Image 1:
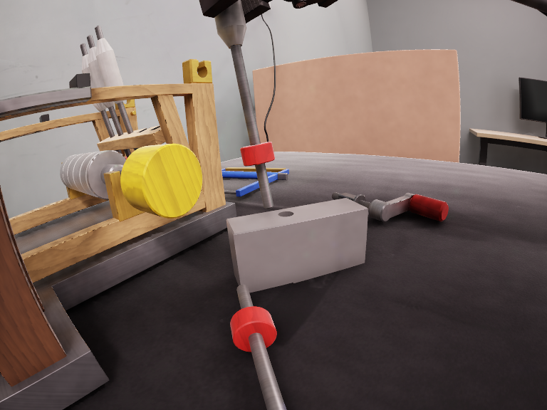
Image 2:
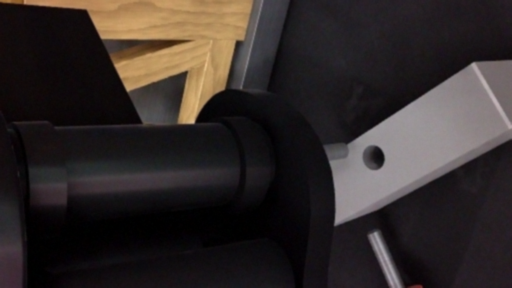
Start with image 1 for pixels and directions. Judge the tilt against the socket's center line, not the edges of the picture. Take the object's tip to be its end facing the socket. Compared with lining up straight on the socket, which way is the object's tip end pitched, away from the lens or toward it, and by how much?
Toward the lens, 3°

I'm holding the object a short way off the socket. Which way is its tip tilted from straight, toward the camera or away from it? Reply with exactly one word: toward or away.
toward

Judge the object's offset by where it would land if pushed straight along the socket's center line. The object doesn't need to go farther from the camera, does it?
No, it doesn't.

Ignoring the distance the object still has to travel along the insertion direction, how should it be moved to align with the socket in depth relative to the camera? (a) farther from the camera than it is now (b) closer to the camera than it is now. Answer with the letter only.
b

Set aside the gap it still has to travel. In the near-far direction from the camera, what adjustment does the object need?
Move it nearer the camera.

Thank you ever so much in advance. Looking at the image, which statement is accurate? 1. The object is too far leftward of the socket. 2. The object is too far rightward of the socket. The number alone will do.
1

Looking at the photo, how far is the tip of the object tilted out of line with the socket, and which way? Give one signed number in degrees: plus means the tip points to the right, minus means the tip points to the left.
7°

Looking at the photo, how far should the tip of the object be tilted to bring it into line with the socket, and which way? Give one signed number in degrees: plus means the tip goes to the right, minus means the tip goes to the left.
-7°

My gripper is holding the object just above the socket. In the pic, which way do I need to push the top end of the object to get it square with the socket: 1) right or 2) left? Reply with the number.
1
